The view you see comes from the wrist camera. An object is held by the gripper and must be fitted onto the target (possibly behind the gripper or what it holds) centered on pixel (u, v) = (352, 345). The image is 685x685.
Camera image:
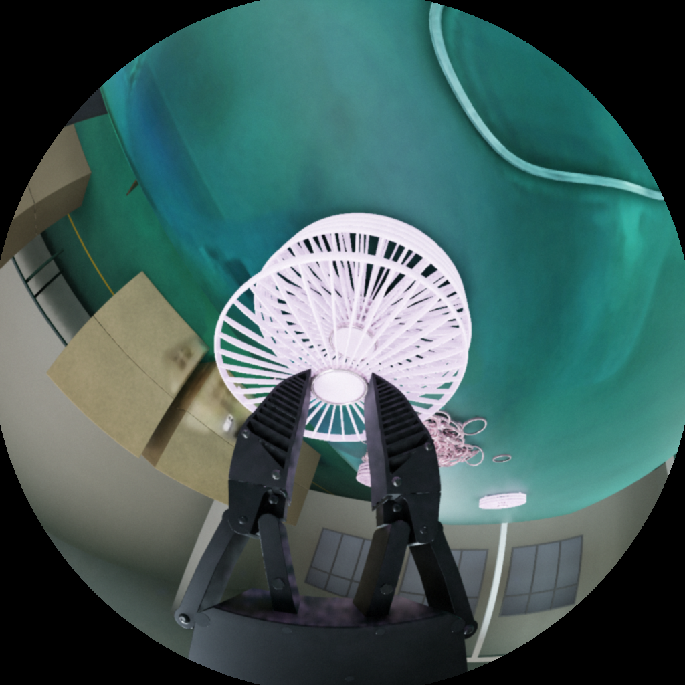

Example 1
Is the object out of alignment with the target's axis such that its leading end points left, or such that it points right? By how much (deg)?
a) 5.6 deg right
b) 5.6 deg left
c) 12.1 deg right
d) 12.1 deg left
d

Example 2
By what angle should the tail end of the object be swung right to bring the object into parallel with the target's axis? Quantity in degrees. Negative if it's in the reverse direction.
-12.1

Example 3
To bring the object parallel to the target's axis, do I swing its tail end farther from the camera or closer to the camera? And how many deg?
farther, 8.5 deg

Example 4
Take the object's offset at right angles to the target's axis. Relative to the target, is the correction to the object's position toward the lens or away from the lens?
Toward the lens

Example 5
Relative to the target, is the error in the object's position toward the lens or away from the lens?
Away from the lens

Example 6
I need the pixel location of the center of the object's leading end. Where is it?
(339,372)

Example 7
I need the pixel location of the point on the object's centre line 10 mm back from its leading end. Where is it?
(339,386)

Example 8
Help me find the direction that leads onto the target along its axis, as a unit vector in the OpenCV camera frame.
[0.26, -0.70, 0.67]

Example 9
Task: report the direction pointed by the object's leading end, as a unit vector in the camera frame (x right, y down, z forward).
[0.03, -0.65, 0.76]

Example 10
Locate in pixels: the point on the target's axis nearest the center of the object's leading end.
(343,371)

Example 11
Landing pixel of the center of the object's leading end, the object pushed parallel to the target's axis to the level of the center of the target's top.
(349,346)

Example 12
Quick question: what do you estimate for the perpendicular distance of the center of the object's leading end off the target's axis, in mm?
3 mm

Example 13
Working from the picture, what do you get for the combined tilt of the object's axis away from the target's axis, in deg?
14.7 deg
